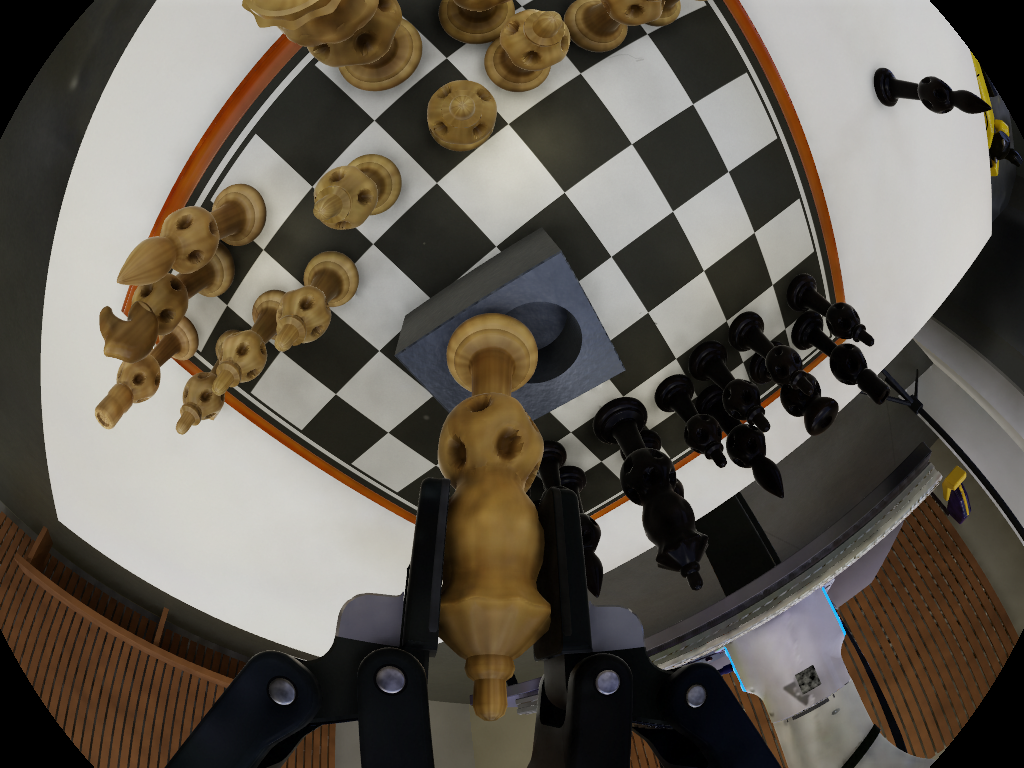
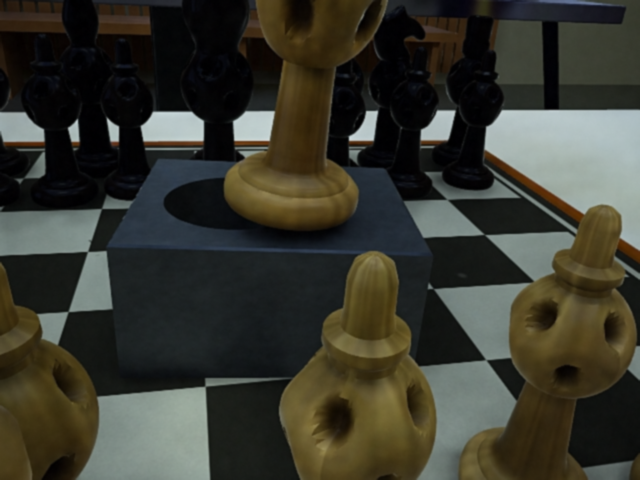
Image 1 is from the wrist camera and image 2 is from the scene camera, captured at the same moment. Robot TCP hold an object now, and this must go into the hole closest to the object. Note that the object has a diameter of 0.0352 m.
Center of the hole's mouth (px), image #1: (536, 345)
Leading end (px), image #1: (492, 352)
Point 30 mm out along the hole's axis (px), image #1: (551, 388)
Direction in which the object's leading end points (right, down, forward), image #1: [-0.04, -0.58, 0.82]
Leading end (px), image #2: (290, 200)
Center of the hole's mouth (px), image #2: (234, 200)
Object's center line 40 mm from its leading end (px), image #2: (308, 44)
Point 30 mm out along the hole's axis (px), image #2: (234, 93)
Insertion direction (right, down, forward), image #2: [-0.07, 0.90, 0.43]
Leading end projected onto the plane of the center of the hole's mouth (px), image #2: (289, 217)
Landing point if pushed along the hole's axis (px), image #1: (491, 346)
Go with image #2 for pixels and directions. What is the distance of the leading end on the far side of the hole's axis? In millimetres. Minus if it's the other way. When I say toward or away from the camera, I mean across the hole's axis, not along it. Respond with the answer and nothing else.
-10.2
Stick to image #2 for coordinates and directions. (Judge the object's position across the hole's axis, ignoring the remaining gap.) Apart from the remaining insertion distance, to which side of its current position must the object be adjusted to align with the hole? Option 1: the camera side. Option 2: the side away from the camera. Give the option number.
2
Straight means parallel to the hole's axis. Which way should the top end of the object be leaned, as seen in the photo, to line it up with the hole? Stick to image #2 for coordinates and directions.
Left
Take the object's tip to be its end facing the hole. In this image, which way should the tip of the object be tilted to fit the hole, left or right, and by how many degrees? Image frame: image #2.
Right, 3 degrees
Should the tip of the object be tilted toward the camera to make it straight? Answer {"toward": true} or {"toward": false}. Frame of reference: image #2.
{"toward": true}
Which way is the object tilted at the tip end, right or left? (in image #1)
Right
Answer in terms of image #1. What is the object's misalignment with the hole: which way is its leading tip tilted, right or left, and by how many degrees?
Right, 4 degrees
